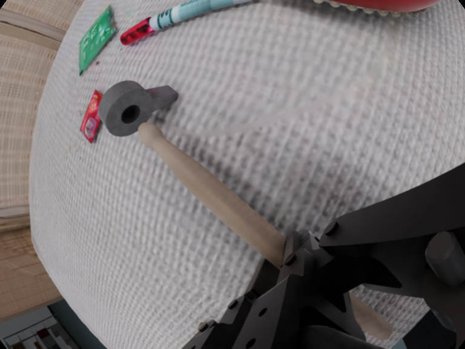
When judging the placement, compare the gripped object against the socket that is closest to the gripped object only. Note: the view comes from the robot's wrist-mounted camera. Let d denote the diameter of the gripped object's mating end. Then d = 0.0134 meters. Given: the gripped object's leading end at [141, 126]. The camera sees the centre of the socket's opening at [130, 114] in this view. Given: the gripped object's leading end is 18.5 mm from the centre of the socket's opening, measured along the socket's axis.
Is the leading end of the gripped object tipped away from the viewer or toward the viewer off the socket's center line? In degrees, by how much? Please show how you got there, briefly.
If it were straight, the gripped object would be seen about 49° from end-on
It's seen about 54° from end-on
Its rear end leans 54 - 49 = 5° away from the viewer, so its leading end points toward the viewer
Answer: 5° toward
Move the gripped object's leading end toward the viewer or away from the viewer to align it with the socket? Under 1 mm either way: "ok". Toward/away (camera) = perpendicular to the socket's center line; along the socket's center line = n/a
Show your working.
Leading end at [141, 126], socket at [130, 114]
Gap along the axis ≈ 18.5 mm
Pushed straight in, it lands at [128, 111]
Its miss has a component of 3.6 px toward the viewer
Scale that way ≈ 0.99 px/mm
Offset = 3.6 / 0.99 = 3.6 mm
Answer: away
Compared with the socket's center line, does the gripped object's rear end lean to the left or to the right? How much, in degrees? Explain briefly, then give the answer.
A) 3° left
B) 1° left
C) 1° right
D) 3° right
Leading end at [141, 126]
50 mm back along its center line: [196, 178]
If it were straight, that would be at [191, 180]
The difference has a component of 4.9 px to the right
At about 1.86 px/mm, that's 4.9 / 1.86 = 2.6 mm
Its rear end leans asin(2.6 / 50) = 3° that way, so its leading end points to the left
Answer: D
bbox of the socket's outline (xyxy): [121, 104, 140, 123]
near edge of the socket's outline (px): [125, 108]
